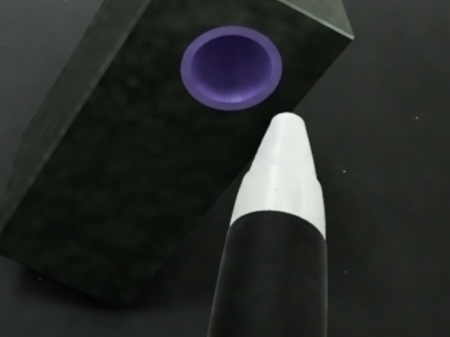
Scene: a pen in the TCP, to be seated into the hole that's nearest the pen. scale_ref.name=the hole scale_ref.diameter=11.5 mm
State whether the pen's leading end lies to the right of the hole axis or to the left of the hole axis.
Right

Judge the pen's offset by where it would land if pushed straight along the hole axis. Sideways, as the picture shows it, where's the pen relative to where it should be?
Too far right

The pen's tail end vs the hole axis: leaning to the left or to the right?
Left

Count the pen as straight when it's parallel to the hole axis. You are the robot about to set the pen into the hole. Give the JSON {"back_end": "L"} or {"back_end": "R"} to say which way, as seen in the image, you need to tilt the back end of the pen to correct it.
{"back_end": "R"}

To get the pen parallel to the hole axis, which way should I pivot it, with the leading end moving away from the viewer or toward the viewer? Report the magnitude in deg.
Away, 7.4°

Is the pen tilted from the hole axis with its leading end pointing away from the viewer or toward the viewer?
Toward

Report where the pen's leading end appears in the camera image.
(288,122)

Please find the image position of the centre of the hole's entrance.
(230,69)

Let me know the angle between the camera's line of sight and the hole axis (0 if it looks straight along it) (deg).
32.2°

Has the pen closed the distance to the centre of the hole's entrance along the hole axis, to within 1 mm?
No

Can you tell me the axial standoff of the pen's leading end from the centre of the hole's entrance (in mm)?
14 mm

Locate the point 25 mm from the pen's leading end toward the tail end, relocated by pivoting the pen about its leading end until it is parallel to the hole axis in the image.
(314,270)

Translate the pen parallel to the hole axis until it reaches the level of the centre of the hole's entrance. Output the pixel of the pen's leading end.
(277,63)
